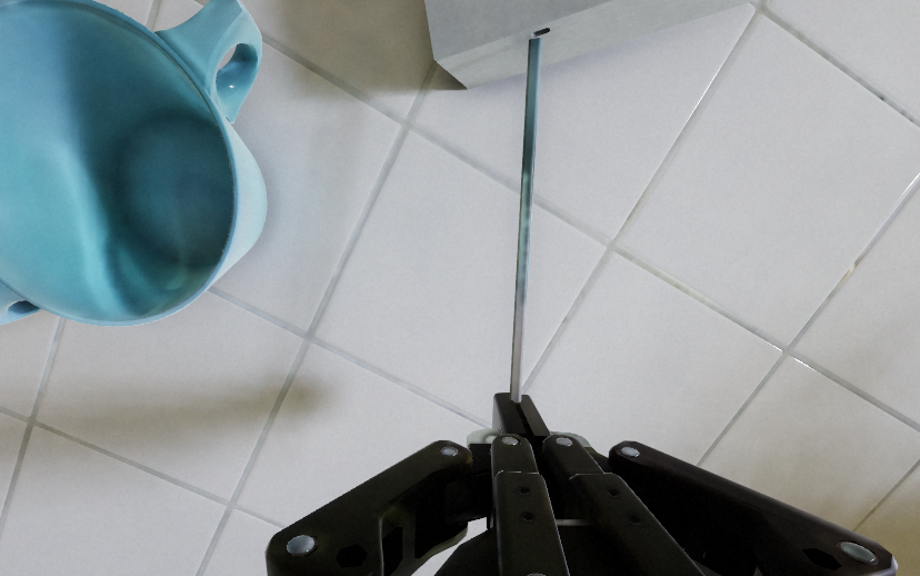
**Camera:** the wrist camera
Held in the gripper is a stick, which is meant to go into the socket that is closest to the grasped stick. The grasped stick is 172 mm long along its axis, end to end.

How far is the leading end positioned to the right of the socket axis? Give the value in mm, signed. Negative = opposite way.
-2.0

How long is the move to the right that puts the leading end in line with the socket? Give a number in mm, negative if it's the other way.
2.0

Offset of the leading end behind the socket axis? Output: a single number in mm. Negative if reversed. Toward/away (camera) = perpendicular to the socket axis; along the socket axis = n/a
1.7

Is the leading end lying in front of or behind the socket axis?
Behind

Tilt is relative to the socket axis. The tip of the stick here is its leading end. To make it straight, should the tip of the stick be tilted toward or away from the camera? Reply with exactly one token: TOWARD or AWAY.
TOWARD
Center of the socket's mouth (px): (540, 32)
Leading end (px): (535, 40)
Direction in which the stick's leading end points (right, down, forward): [0.03, -0.99, -0.12]
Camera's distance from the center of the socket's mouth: 18.2 cm
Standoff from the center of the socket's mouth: 1.3 mm
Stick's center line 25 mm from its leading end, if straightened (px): (543, 121)
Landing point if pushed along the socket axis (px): (534, 36)
